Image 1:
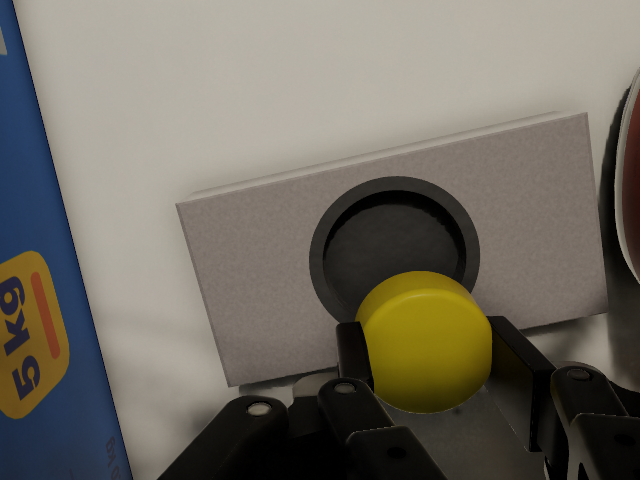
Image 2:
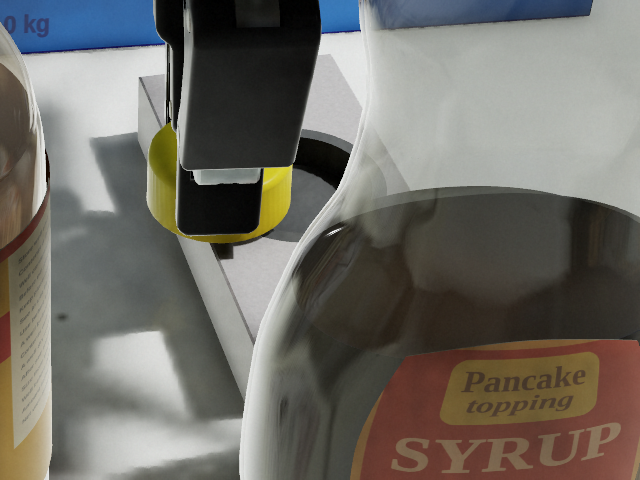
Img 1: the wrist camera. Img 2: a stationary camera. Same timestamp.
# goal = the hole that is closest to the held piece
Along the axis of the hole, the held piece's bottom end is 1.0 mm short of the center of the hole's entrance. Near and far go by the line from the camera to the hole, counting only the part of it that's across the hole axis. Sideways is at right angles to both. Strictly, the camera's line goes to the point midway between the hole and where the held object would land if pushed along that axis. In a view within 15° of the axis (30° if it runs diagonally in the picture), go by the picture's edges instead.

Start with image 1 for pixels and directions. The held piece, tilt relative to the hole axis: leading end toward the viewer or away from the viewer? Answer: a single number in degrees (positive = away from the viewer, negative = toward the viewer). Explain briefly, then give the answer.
If it were straight, the held piece would be seen about 25° from end-on
It's seen about 26° from end-on
Its tail end leans 26 - 25 = 1° away from the viewer, so its leading end points toward the viewer
Final answer: -1
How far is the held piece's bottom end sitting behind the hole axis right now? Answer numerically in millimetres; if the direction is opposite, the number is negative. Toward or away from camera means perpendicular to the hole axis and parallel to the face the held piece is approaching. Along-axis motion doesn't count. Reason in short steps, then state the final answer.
Image 1: leading end at (417, 331), hole at (394, 261)
Image 2: leading end at (218, 197), hole at (295, 182)
Let g be the gap along the axis, d the offset away from image 1's camera, and s the offset to the right in image 1
s ≈ -1.3 mm
In image 1 it looks 22.8 mm out along the axis: 0.3 g + 0.95 d + 0.01 s = 22.8
In image 2 it looks -6.0 mm out along the axis: 0.79 g - 0.32 d - 0.53 s = -6.0
Solving: g = 1.1 mm, d = 23.7 mm
Final answer: 23.7
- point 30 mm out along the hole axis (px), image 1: (407, 294)
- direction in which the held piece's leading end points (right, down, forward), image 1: [0.02, -0.27, 0.96]
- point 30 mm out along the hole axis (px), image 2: (303, 96)
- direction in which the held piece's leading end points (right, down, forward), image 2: [-0.05, 0.76, 0.64]
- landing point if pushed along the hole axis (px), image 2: (218, 200)
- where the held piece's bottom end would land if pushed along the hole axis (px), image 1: (416, 329)
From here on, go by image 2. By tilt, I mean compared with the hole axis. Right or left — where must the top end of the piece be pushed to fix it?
It must be pushed to the right.
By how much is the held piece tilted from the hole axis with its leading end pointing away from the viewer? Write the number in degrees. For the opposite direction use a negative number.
0
